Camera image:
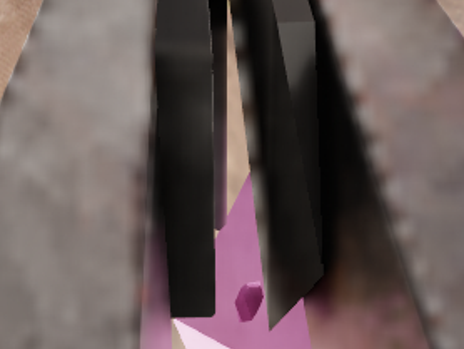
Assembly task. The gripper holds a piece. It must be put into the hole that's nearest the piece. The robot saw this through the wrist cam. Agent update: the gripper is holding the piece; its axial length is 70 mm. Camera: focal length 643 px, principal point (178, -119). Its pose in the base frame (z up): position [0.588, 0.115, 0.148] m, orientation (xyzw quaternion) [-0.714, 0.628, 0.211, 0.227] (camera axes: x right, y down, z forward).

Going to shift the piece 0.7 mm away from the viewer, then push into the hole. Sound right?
Not yet. That move goes the wrong way. Swing the piece's tail end 10° to the left, pivoting on its leading end. Shift the piece 0.7 mm toward the viewer. Then push it straight in.
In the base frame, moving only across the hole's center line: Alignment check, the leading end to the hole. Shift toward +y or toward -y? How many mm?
0.6 mm -y
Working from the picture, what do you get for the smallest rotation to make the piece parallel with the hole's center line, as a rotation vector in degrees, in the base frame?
[-4, -6, 6]
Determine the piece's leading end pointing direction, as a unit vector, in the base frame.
[-0.87, 0.13, -0.47]
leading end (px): (221, 225)
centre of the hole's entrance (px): (248, 300)
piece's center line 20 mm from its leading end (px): (216, 120)
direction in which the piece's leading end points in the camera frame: [0.06, 0.88, 0.47]
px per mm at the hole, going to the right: 6.9
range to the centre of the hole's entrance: 11.3 cm
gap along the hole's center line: 17.6 mm
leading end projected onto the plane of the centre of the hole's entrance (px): (245, 296)
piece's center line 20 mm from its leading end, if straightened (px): (188, 125)
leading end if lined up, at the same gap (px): (224, 229)
